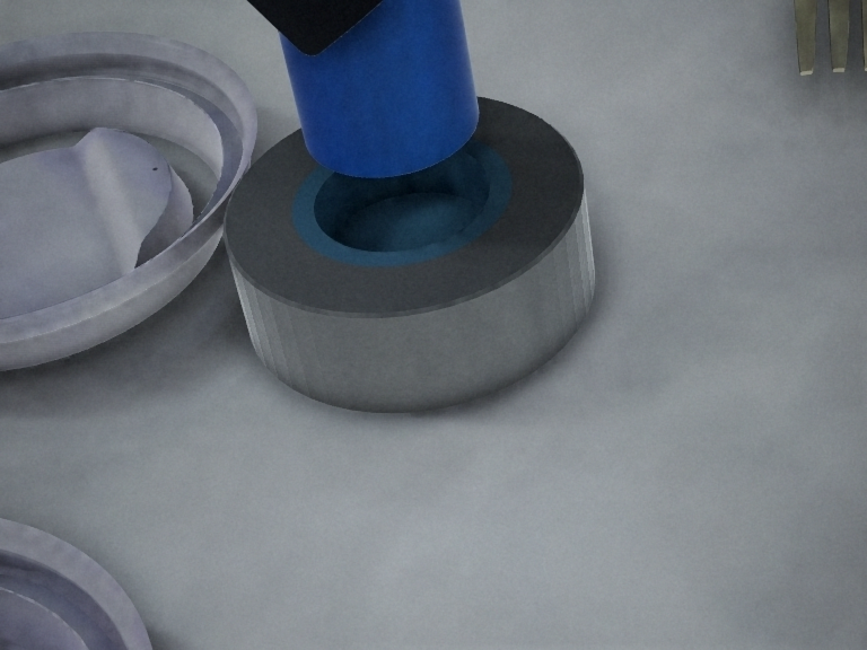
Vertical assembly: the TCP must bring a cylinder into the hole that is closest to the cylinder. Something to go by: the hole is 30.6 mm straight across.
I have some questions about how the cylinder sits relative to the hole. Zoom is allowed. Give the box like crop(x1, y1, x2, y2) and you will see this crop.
crop(200, 0, 610, 410)
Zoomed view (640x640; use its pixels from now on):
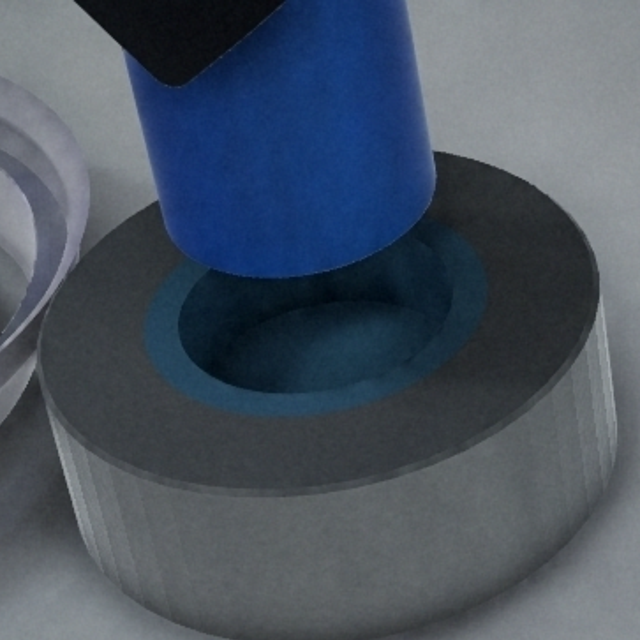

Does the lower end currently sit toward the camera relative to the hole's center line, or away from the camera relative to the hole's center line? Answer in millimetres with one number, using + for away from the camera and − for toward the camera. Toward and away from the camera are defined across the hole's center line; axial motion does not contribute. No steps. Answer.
3

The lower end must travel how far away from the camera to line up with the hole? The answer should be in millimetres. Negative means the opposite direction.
-3

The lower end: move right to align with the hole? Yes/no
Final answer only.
no

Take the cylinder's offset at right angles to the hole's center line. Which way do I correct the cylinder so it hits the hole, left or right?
left

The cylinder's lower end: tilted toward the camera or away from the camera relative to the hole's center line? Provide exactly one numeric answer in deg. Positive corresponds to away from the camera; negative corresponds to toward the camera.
-0.5

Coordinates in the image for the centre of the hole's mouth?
(315, 306)

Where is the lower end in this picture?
(300, 197)

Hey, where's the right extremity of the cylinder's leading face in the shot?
(435, 171)

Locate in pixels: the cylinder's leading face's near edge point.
(315, 276)

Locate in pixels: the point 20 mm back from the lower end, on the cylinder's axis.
(269, 39)

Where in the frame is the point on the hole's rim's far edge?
(299, 227)

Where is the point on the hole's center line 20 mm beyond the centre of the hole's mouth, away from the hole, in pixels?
(285, 155)

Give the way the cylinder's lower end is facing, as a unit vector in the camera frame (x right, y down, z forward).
[0.15, 0.76, 0.64]

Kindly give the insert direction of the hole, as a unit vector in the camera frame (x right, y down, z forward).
[0.14, 0.75, 0.65]

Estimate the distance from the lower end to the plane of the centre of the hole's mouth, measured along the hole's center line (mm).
12 mm

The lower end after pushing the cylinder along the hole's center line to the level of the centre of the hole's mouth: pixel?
(317, 289)
